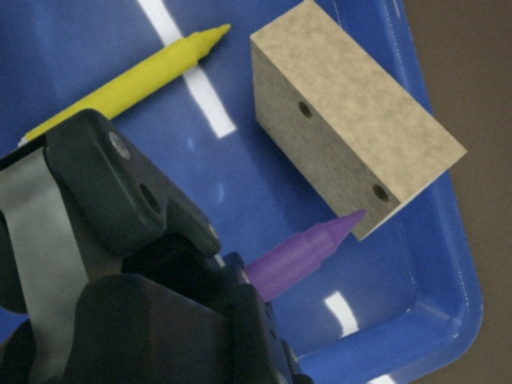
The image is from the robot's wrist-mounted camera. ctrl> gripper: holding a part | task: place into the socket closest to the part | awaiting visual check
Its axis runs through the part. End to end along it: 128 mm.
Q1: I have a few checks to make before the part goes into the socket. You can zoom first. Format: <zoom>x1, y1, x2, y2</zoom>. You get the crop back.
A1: <zoom>290, 140, 400, 250</zoom>
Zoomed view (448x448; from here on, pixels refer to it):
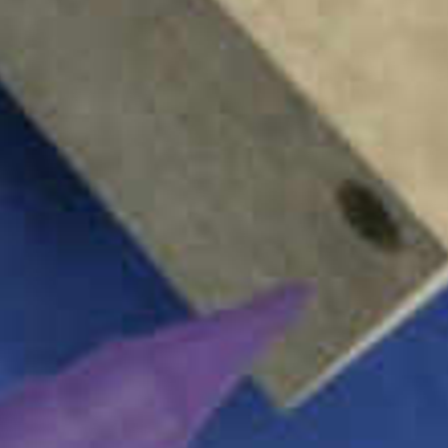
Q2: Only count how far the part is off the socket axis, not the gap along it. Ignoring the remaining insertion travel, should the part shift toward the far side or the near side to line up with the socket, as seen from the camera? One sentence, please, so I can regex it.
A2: It should shift toward the near side.
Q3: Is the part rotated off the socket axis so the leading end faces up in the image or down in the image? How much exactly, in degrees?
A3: 4° down
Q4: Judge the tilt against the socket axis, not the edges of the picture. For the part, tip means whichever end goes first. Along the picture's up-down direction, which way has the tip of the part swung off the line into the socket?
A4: Downward
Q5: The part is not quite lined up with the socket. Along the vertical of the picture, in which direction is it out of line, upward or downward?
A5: Downward
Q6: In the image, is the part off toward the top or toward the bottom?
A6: Bottom
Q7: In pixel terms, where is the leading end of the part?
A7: (309, 286)
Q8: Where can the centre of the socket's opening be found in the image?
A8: (368, 217)
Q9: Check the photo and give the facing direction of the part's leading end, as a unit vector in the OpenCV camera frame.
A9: [0.84, -0.53, 0.14]
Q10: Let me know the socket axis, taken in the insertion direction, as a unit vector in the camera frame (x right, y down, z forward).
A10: [0.80, -0.58, 0.16]
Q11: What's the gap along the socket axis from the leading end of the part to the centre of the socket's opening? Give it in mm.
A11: 5.5 mm
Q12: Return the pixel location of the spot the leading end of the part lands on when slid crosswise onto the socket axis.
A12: (324, 251)
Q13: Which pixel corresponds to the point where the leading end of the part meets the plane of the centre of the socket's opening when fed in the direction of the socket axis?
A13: (352, 253)
